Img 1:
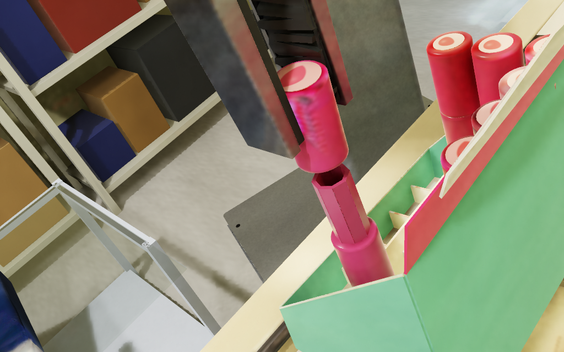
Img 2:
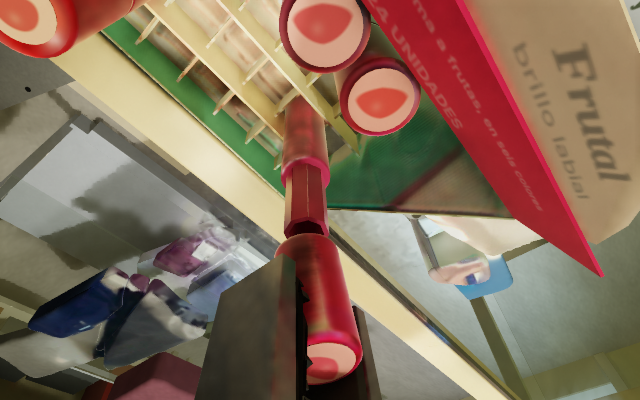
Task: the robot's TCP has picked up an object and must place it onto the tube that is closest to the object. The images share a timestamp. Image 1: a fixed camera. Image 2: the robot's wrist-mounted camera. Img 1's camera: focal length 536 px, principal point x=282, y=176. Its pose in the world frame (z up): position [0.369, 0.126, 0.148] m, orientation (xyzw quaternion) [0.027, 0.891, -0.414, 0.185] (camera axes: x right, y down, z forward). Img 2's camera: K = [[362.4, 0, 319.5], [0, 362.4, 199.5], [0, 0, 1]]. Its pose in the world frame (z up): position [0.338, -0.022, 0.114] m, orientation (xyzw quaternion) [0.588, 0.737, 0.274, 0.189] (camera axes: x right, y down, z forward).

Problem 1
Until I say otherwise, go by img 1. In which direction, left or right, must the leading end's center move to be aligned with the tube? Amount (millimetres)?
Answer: 0 mm

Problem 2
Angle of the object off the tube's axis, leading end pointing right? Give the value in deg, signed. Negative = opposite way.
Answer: -4

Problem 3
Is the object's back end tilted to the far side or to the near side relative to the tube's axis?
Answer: near side

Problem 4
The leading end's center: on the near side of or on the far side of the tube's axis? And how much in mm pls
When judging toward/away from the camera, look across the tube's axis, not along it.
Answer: 0 mm
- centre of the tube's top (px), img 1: x=330, y=176
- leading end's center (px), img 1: x=322, y=154
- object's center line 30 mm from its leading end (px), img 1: x=297, y=76
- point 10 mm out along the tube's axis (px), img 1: x=320, y=152
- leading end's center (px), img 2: x=306, y=256
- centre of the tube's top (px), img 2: x=306, y=233
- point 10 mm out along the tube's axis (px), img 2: x=307, y=260
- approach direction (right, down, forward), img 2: [-0.04, -0.63, 0.78]
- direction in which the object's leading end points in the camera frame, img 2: [-0.13, -0.57, 0.81]
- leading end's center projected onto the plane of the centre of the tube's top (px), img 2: x=305, y=233
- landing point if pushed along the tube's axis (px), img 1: x=330, y=175

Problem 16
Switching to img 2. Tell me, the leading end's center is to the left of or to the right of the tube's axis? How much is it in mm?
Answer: 0 mm
